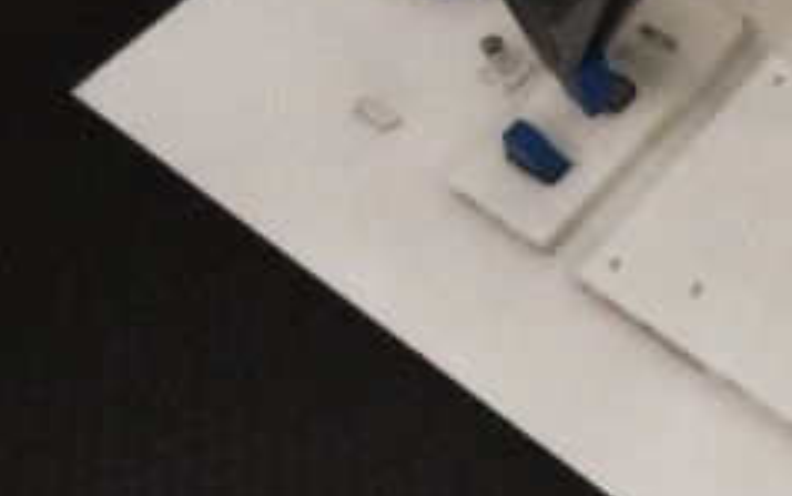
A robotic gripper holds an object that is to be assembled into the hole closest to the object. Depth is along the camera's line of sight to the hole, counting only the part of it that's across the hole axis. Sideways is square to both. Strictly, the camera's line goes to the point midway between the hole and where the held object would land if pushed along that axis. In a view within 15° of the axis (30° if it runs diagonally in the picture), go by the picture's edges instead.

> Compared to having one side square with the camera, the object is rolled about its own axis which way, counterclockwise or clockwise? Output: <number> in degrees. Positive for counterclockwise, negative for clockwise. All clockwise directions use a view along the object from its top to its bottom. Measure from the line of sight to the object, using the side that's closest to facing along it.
+21.0

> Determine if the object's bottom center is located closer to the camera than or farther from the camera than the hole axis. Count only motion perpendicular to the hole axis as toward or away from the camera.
closer

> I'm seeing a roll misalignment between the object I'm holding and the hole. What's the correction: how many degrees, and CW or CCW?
15.1° CCW
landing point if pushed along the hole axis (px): [591, 105]

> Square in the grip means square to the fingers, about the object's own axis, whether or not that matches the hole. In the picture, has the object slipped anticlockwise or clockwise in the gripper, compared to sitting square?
clockwise

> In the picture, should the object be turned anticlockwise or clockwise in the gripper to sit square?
anticlockwise
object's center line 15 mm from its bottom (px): [580, 69]
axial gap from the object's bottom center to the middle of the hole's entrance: 3.6 mm
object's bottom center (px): [588, 99]
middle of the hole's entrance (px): [607, 88]

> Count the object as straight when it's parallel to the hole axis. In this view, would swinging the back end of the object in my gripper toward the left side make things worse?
No

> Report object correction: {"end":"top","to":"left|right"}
{"end":"top","to":"left"}
